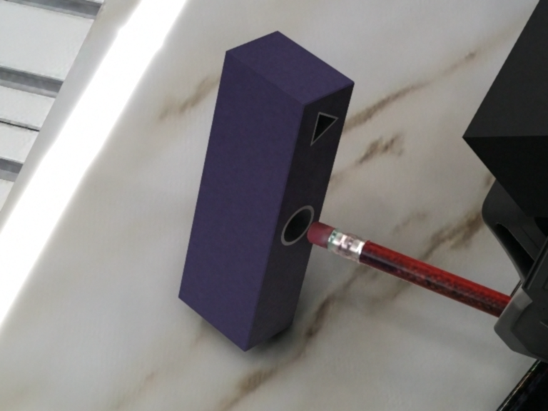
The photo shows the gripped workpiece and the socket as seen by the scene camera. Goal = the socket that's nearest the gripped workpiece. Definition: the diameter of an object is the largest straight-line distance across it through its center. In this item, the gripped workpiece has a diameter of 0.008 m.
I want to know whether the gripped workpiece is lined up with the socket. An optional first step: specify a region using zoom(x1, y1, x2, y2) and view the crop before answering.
zoom(260, 160, 420, 320)
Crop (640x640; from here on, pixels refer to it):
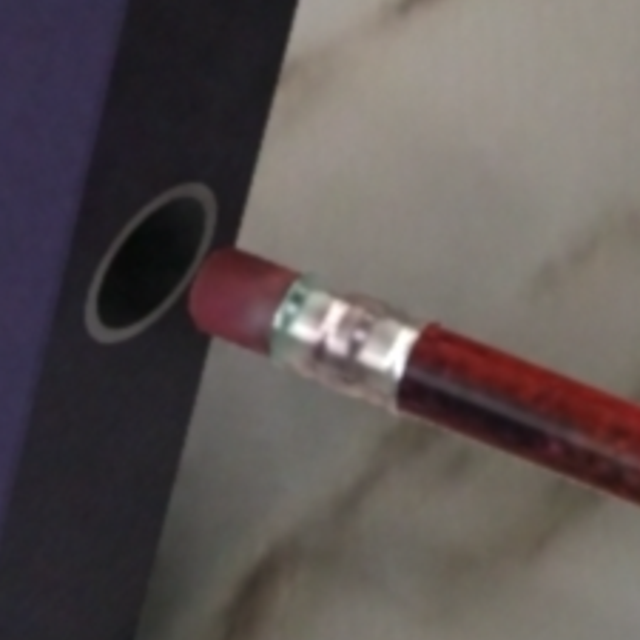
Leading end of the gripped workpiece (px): [206, 284]
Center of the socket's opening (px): [151, 263]
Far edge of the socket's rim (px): [179, 284]
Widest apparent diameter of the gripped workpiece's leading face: 90 px
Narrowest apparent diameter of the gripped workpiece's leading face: 32 px
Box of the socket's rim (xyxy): [96, 195, 206, 330]
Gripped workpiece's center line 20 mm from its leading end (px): [426, 371]
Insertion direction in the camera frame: [-0.71, -0.53, 0.47]
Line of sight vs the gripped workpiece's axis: 69 deg
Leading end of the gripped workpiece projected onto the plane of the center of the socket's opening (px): [172, 258]

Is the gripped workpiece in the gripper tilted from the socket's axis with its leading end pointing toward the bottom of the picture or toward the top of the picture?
Down

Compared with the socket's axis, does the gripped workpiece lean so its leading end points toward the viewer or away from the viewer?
Toward

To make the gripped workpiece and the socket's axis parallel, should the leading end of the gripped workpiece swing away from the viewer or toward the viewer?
Away

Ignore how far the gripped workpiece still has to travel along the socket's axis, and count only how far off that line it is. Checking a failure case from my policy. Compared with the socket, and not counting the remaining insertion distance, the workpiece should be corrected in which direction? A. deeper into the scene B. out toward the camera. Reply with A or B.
B

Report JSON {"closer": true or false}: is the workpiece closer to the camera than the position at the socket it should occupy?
{"closer": false}
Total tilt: 15 deg
